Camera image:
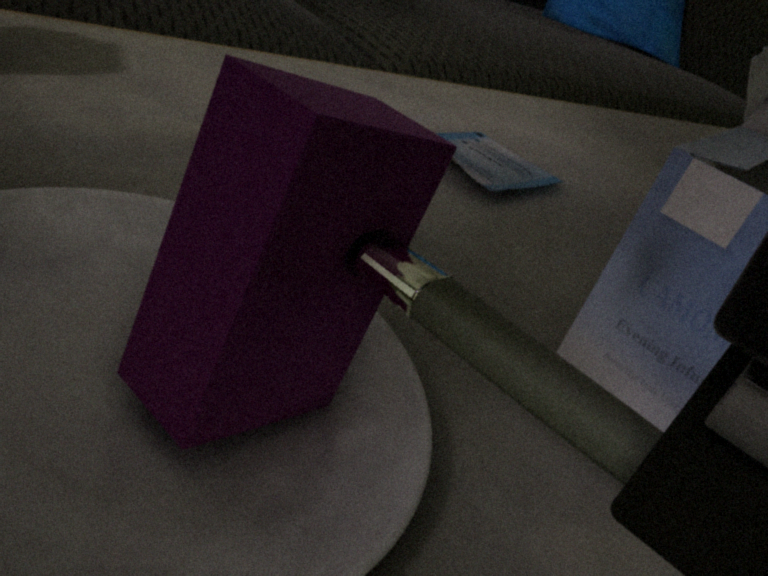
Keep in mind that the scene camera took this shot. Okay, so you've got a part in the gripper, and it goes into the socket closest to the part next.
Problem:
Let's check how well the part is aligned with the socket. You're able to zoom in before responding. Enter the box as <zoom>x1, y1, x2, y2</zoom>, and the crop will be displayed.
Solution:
<zoom>320, 170, 650, 500</zoom>
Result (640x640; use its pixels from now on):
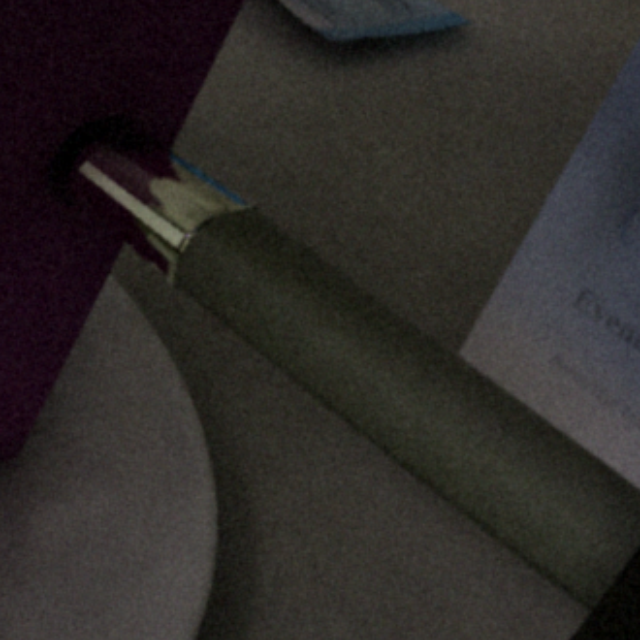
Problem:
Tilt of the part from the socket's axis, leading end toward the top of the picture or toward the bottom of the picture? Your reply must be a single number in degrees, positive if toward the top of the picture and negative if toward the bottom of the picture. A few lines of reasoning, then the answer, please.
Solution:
Leading end at [111, 163]
50 mm back along its center line: [478, 454]
If it were straight, that would be at [485, 444]
The difference has a component of 12.5 px toward the bottom of the picture
At about 10.81 px/mm, that's 12.5 / 10.81 = 1.2 mm
Its back end leans asin(1.2 / 50) = 1° that way, so its leading end points toward the top of the picture
=> +1
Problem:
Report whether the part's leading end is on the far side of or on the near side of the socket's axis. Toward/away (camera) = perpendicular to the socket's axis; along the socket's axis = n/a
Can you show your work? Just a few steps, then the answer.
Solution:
Leading end at [111, 163], socket at [98, 161]
Gap along the axis ≈ 2.4 mm
Pushed straight in, it lands at [96, 151]
Its miss has a component of 7.4 px to the near side
Scale that way ≈ 4.59 px/mm
Offset = 7.4 / 4.59 = 1.6 mm
=> near side
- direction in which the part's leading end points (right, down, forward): [-0.68, -0.56, 0.46]
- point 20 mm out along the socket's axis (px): [229, 260]
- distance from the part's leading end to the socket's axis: 1.8 mm
